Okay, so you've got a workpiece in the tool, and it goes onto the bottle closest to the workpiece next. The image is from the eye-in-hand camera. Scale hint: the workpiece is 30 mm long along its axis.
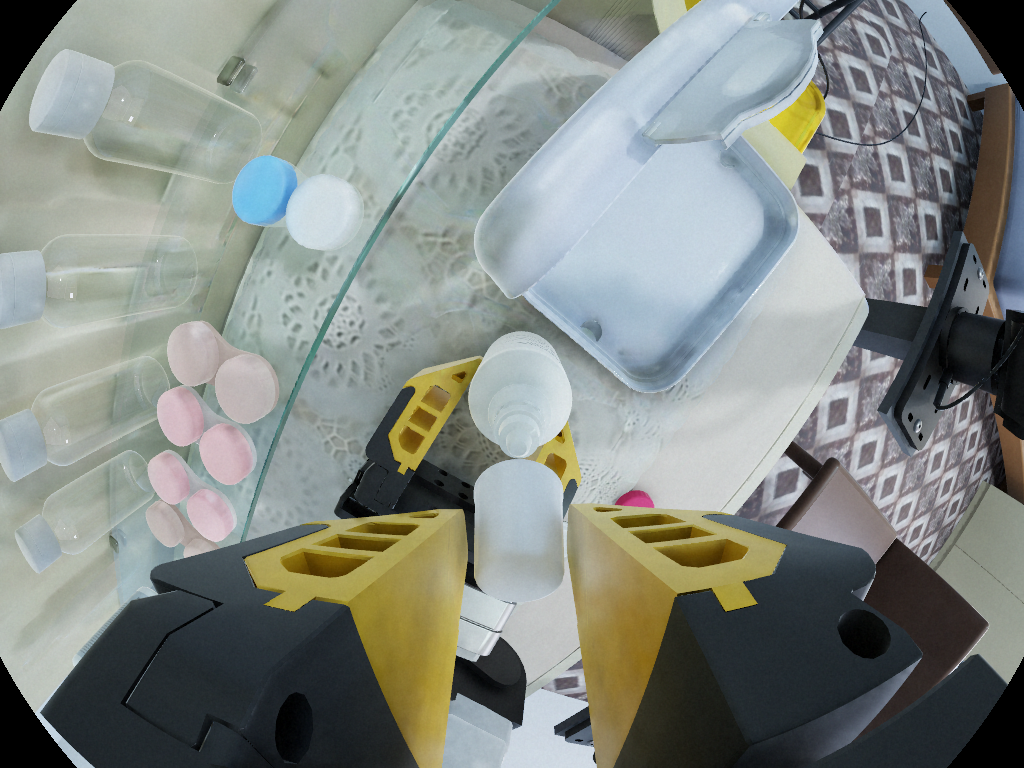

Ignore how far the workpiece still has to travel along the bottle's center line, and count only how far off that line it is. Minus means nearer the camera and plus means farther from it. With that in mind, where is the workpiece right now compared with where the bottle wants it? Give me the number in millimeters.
+7.5 mm
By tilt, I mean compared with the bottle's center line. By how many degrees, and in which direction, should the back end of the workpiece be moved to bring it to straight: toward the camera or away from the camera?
10.6°, toward the camera
